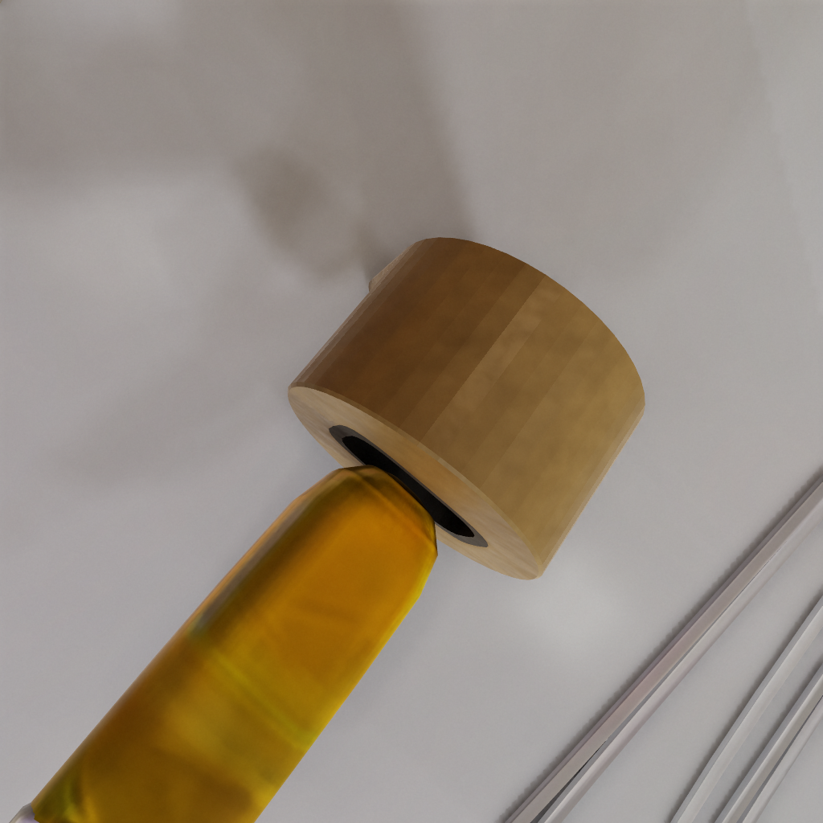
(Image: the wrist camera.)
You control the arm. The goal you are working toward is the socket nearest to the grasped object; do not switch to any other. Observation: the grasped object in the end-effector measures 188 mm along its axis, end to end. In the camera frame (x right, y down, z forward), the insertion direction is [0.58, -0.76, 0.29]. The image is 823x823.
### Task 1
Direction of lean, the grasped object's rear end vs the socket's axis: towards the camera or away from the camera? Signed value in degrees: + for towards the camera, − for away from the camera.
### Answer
10
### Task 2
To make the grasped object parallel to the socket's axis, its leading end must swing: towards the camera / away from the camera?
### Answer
Towards
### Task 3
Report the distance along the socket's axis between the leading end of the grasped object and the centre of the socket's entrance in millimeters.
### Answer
1 mm
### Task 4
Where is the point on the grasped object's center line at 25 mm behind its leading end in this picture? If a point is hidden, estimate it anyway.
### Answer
[321, 594]
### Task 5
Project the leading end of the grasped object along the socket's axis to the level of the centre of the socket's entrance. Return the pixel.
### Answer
[406, 487]
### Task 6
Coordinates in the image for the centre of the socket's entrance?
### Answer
[407, 487]
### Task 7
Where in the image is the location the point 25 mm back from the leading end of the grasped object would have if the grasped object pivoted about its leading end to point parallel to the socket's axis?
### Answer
[323, 598]
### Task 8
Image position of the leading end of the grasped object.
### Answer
[404, 489]
